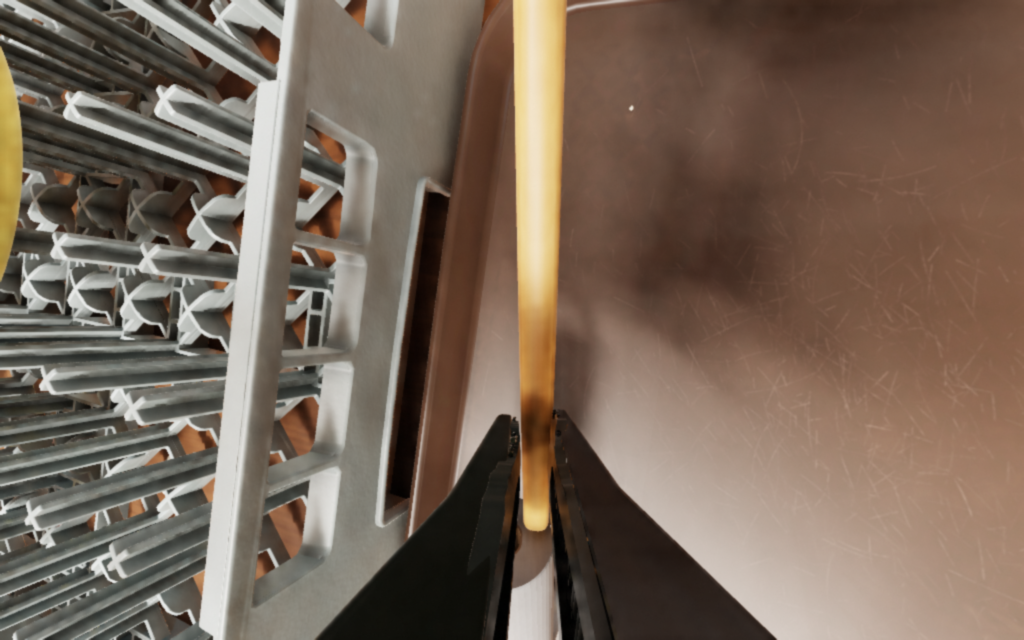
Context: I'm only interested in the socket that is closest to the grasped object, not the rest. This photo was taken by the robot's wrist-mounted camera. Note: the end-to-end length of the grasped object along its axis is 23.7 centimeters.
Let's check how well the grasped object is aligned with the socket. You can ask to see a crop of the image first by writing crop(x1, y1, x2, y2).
crop(430, 430, 580, 580)
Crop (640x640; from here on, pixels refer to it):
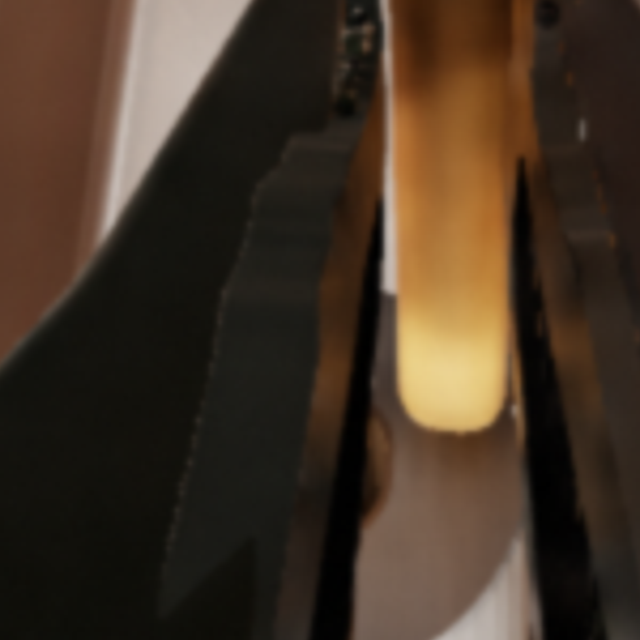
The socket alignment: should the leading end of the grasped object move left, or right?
Left
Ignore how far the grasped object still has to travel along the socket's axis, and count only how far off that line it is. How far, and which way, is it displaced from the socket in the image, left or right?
9.4 mm right
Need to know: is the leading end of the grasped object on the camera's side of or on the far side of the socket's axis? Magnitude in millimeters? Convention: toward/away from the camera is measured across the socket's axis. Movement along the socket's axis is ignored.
4.4 mm to the far side
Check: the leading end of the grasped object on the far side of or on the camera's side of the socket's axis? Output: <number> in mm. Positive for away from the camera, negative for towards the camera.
4.4
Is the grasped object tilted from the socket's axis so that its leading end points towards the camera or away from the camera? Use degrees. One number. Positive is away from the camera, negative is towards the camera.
1.1
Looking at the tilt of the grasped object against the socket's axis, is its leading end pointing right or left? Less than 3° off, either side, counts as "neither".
neither
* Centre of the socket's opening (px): (312, 462)
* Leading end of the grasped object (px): (453, 389)
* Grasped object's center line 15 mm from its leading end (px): (454, 238)
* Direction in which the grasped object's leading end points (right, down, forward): [0.02, 0.86, 0.51]
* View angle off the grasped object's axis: 34.2°
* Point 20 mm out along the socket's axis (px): (293, 249)
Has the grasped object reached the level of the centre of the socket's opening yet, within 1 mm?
Yes
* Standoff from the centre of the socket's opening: 0.1 mm
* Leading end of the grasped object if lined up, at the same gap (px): (312, 461)
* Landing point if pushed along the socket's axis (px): (453, 390)
